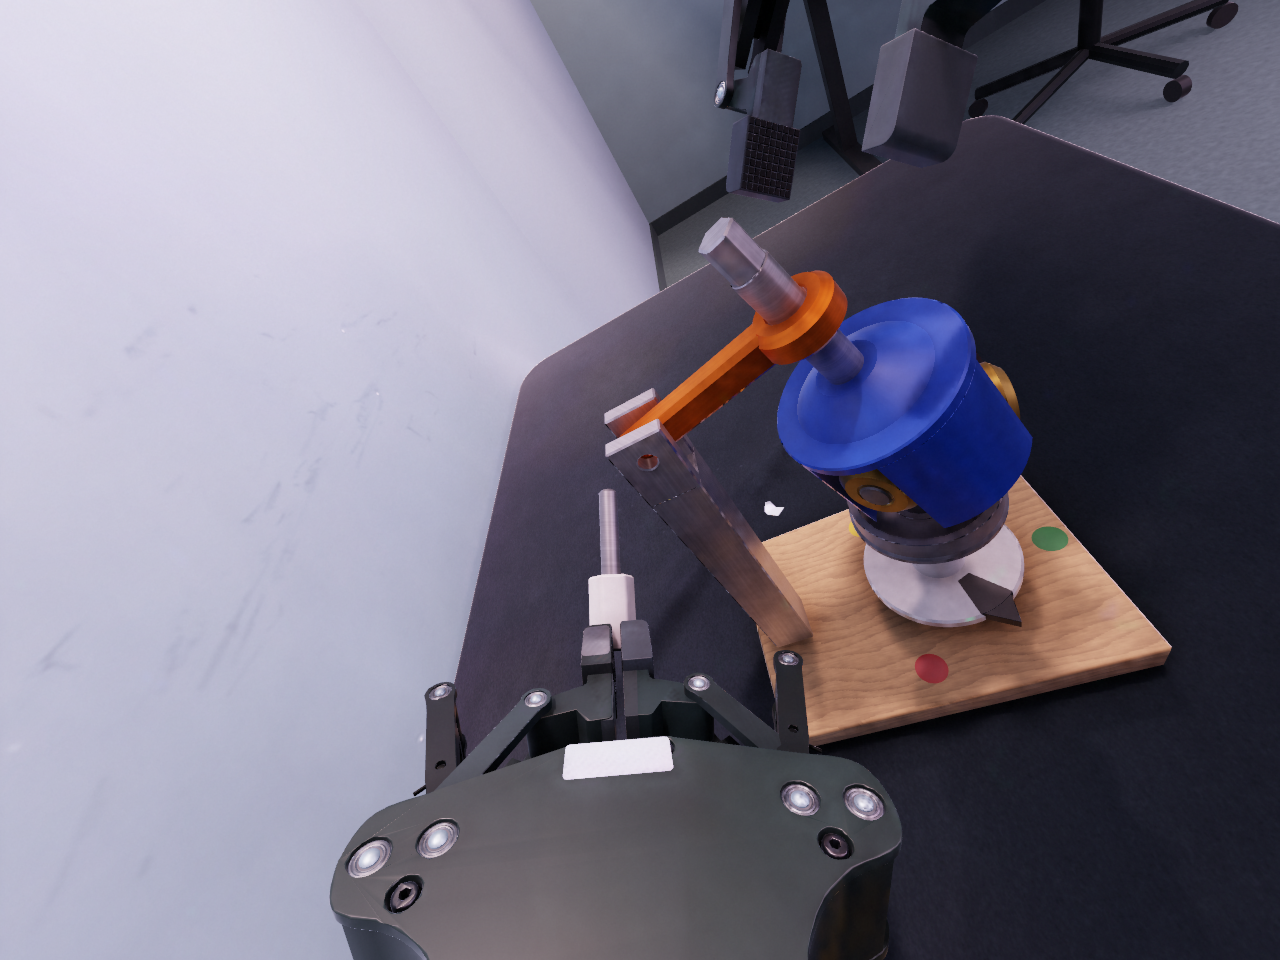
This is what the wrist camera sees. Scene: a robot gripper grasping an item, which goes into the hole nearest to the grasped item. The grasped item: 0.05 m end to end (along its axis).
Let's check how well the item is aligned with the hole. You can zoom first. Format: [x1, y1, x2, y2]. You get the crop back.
[530, 410, 710, 590]
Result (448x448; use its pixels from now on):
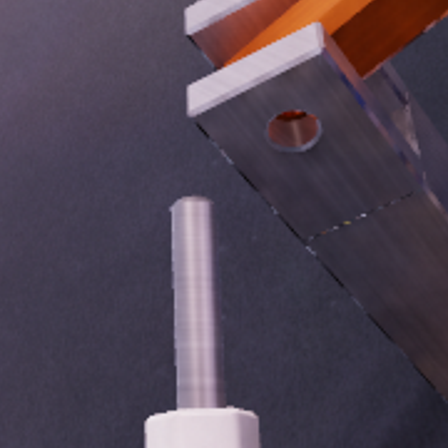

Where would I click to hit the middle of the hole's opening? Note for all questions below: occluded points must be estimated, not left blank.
[293, 130]

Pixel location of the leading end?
[193, 200]

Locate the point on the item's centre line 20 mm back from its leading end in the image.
[199, 350]

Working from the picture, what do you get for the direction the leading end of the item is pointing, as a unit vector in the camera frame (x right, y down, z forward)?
[-0.06, -0.95, 0.30]

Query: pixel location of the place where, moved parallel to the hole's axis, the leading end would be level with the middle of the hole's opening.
[193, 184]

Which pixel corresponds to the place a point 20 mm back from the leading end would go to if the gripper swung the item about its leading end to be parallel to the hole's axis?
[196, 320]

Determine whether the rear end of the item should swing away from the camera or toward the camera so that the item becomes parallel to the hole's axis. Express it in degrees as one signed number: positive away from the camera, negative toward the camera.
-27

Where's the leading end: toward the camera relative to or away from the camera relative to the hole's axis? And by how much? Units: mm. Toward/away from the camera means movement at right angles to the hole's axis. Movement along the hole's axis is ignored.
away, 8.7 mm

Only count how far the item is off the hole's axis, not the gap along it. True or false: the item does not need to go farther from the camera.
True
